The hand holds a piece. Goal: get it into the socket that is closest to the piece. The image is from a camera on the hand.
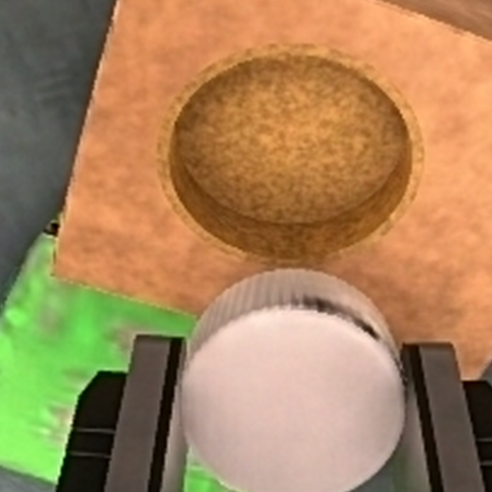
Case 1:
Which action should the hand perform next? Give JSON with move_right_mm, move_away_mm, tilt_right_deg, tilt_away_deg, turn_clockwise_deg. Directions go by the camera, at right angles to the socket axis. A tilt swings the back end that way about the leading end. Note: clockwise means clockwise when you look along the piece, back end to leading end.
{"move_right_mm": -0.4, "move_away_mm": -23.5, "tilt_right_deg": -1, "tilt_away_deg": 21, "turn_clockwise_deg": 0}
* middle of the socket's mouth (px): (290, 164)
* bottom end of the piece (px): (291, 363)
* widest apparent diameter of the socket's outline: 244 px
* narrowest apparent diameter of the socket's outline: 203 px
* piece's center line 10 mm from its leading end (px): (292, 394)
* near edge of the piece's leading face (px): (291, 265)
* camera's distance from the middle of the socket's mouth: 13.0 cm
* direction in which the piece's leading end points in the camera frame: [0.00, -0.26, 0.96]
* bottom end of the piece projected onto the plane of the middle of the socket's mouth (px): (292, 279)
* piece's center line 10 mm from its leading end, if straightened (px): (291, 413)
